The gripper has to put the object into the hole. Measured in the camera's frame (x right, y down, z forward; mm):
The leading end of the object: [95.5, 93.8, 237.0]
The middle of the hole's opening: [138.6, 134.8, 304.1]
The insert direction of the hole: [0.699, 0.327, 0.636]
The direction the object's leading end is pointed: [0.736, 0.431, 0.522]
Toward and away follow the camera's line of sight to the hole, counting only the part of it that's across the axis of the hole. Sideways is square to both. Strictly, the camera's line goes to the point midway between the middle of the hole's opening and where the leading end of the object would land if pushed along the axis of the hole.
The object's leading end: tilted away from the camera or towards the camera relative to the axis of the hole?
towards
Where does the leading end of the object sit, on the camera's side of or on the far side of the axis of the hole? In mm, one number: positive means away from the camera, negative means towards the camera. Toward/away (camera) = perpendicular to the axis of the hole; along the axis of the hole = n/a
-22.6
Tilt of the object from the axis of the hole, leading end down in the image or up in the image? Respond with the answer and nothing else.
down
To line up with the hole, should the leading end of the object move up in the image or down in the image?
down
